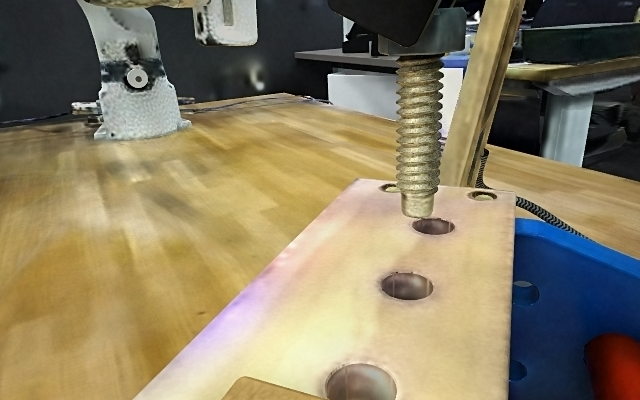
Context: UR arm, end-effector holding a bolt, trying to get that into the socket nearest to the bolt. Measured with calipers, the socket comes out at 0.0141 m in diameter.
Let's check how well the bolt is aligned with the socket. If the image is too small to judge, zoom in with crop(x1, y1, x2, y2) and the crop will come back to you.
crop(240, 40, 550, 350)
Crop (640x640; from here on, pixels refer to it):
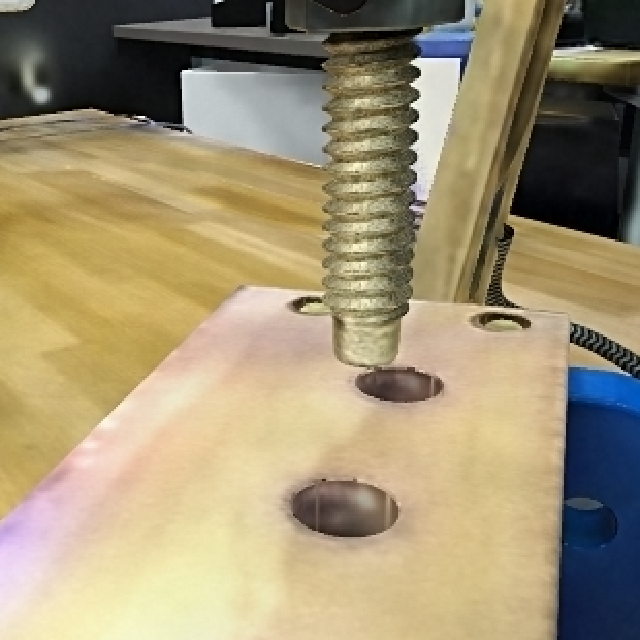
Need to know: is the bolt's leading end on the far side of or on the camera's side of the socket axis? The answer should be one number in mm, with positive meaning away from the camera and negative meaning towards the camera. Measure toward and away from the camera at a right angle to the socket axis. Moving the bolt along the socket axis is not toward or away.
5
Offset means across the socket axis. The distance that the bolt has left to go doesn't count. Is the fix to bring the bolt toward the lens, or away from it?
Toward the lens, 5 mm.
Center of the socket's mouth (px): [345, 505]
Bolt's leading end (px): [365, 357]
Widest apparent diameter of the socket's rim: 107 px
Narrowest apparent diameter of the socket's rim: 57 px
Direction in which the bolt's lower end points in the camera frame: [0.06, 0.93, 0.37]
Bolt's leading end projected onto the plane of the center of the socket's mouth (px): [361, 485]
